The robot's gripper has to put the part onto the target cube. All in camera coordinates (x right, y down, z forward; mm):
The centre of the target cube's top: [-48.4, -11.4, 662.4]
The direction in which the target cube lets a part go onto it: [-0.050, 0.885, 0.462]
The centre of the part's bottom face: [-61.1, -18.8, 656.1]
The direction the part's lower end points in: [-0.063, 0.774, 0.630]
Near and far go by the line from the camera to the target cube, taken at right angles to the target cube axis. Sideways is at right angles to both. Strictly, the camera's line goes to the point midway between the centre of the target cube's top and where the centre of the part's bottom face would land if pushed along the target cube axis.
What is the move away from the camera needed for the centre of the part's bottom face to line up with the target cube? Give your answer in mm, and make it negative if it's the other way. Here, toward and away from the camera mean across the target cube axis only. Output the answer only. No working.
1
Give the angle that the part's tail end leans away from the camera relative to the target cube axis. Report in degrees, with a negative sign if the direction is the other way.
-11.5
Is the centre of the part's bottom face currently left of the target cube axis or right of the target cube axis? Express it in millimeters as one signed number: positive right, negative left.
-13
